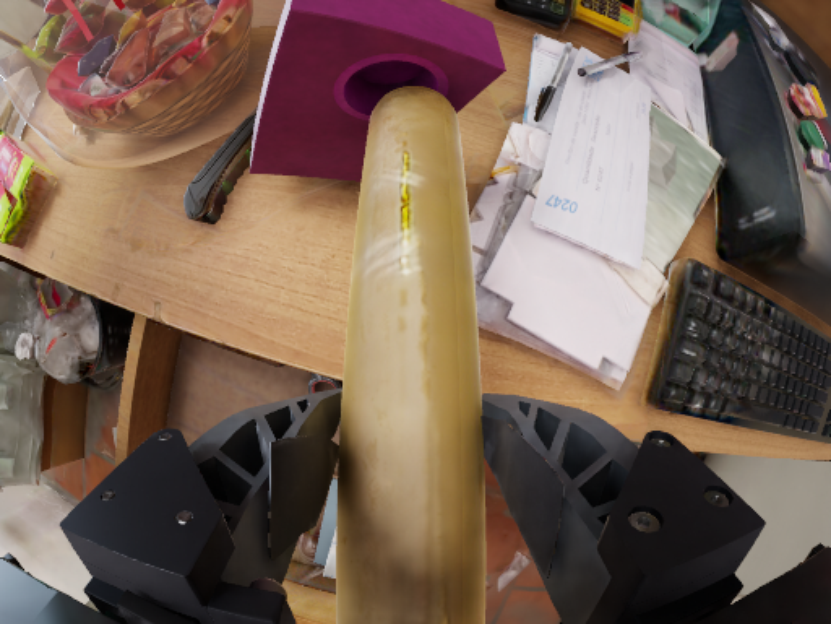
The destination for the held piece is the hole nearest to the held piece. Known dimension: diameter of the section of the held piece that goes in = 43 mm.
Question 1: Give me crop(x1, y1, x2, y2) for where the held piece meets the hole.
crop(180, 0, 610, 430)
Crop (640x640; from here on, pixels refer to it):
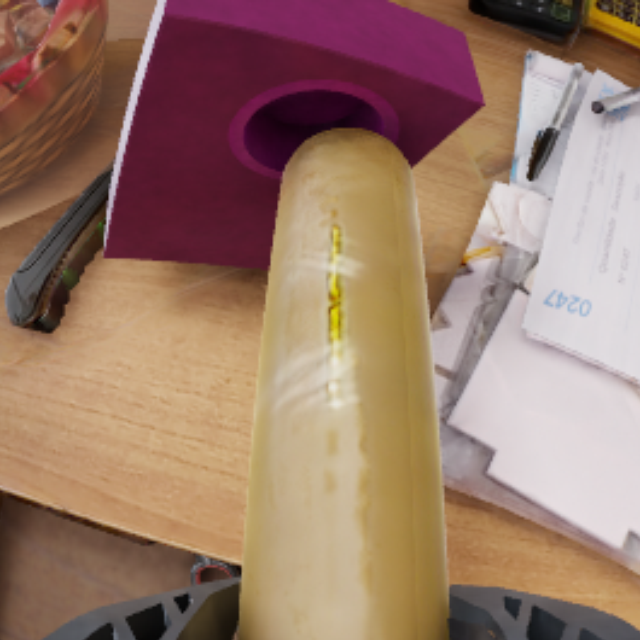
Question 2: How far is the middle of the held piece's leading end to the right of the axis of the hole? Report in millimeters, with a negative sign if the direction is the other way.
10
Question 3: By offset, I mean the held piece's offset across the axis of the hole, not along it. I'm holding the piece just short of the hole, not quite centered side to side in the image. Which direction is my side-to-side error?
Rightward.
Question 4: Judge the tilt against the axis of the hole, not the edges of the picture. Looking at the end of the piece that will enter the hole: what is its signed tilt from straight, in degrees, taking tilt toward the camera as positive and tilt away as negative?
-19°
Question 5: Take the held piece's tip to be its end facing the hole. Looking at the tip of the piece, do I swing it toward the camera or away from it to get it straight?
Toward
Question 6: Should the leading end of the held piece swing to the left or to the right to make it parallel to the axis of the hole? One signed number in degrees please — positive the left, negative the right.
4
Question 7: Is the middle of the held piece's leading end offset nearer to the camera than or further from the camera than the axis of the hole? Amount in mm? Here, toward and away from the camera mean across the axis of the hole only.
Further, 13 mm
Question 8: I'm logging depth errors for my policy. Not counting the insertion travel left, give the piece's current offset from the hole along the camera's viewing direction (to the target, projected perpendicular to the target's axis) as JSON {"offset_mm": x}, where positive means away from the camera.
{"offset_mm": 13}
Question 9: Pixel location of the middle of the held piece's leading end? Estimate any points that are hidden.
(348, 177)
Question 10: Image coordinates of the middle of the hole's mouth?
(314, 136)
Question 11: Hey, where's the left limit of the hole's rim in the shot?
(244, 144)
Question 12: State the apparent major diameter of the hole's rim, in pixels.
142 px
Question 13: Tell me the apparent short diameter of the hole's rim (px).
84 px
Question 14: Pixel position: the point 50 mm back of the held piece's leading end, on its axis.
(346, 285)
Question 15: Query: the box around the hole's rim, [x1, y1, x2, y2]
[242, 90, 384, 174]
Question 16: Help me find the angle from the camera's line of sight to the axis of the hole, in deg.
51°
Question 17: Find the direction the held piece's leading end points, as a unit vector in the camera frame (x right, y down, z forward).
[0.00, -0.92, 0.40]
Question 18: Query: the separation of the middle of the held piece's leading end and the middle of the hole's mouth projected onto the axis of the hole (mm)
9 mm
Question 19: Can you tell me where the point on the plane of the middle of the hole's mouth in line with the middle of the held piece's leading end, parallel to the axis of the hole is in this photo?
(346, 156)
